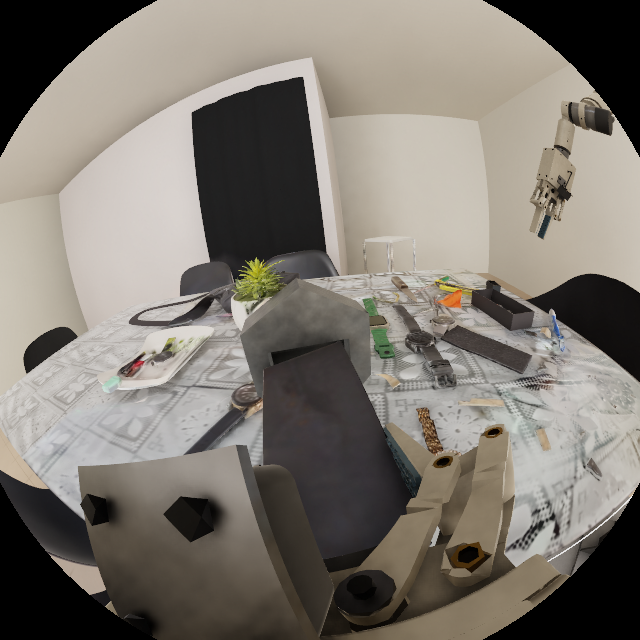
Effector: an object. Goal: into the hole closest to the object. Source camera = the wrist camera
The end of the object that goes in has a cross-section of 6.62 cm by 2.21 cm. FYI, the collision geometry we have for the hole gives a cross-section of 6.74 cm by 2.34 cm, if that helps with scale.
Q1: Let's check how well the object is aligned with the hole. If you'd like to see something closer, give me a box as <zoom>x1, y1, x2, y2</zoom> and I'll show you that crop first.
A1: <zoom>130, 250, 490, 610</zoom>
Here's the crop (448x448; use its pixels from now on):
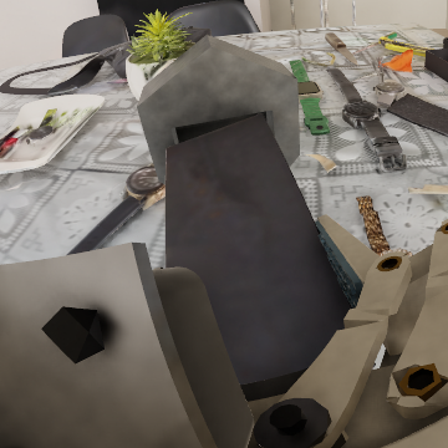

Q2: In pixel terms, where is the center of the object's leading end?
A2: (219,143)

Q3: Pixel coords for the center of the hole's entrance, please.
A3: (224,134)

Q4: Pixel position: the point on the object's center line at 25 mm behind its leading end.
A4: (224,168)

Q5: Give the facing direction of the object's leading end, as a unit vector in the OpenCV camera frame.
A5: [-0.16, -0.45, 0.88]

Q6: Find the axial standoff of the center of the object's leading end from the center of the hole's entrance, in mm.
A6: 6.1 mm

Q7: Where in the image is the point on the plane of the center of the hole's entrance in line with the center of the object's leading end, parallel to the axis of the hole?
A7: (218,138)

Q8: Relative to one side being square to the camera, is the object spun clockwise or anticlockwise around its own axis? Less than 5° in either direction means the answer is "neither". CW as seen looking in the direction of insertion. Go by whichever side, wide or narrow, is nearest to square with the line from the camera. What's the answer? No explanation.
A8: Anticlockwise

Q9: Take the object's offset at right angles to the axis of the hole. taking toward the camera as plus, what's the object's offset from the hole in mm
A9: -1.7 mm

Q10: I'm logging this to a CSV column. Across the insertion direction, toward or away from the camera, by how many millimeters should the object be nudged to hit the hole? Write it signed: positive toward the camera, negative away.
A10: 1.7

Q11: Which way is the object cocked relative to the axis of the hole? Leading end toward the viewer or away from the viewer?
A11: Toward

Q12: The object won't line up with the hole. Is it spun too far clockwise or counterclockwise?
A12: It's spun 13° too far counterclockwise.

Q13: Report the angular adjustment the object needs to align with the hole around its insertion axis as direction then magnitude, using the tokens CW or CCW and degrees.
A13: CW 13

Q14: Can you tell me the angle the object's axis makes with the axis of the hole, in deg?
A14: 5°
